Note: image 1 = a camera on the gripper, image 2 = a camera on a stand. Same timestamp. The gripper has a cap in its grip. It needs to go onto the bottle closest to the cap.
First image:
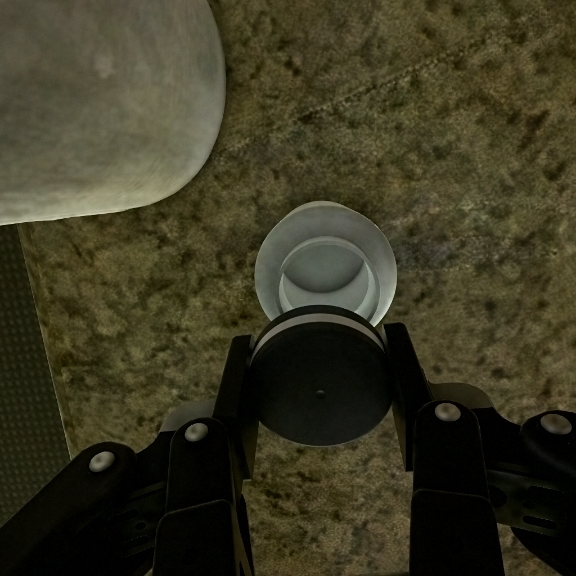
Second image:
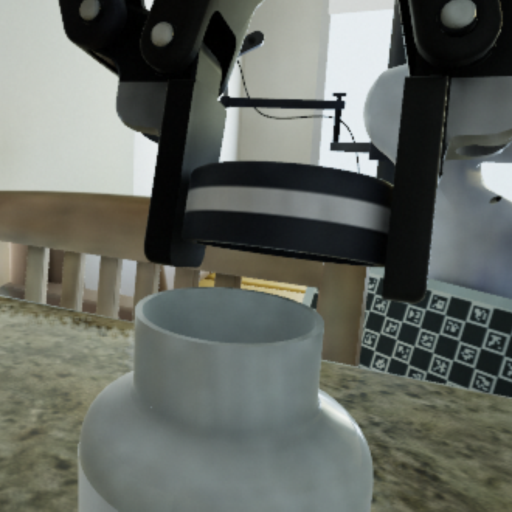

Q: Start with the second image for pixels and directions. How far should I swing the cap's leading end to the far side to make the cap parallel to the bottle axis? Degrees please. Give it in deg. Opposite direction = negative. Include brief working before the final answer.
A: If it were straight, the cap would be seen about 79° from end-on
It's seen about 92° from end-on
Its tail end leans 92 - 79 = 13° to the far side, so its leading end points to the near side
=> 13

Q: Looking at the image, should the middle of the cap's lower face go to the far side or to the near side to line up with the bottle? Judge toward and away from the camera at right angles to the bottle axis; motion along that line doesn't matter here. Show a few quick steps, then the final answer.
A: The second image: leading end at (281, 253), bottle at (227, 311)
The first image: leading end at (318, 362), bottle at (327, 292)
Let g be the gap along the axis, d the offset away from the second image's camera, and s the offset to the right in the second image
s ≈ 9.0 mm
In the second image it looks 12.1 mm out along the axis: 0.95 g + 0.3 d - 0.02 s = 12.1
In the first image it looks 20.2 mm out along the axis: 0.23 g + 0.95 d + 0.2 s = 20.2
Solving: g = 7.4 mm, d = 17.6 mm
=> Near side
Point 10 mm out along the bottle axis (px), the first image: (328, 301)
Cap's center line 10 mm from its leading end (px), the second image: (287, 203)
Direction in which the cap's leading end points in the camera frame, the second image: [-0.14, 0.99, -0.04]
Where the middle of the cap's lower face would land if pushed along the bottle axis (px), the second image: (278, 289)
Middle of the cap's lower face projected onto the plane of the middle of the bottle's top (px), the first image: (318, 353)
